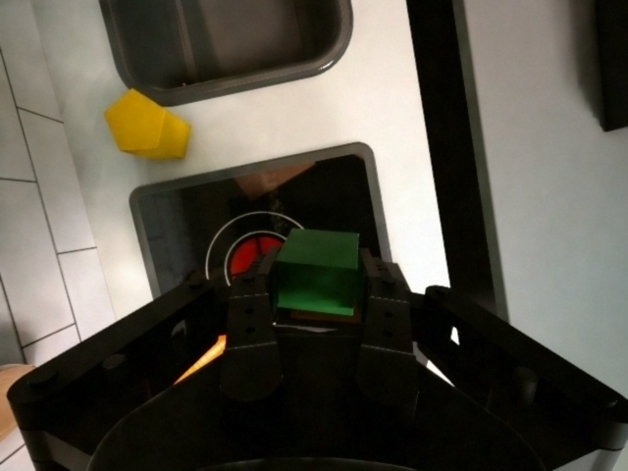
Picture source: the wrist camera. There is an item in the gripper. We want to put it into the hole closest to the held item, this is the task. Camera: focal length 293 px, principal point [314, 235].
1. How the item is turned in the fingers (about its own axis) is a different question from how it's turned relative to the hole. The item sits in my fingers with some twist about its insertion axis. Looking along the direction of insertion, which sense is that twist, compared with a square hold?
Clockwise
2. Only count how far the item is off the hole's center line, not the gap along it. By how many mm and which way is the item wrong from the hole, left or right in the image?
9.1 mm left
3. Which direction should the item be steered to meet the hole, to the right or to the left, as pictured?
It should be steered to the right.
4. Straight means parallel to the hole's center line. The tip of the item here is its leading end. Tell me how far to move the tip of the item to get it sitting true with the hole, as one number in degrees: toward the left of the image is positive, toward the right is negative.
3°
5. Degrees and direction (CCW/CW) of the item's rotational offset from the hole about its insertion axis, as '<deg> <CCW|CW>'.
7 CW
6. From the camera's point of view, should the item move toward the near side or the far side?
Toward the far side.
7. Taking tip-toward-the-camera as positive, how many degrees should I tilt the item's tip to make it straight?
2 degrees
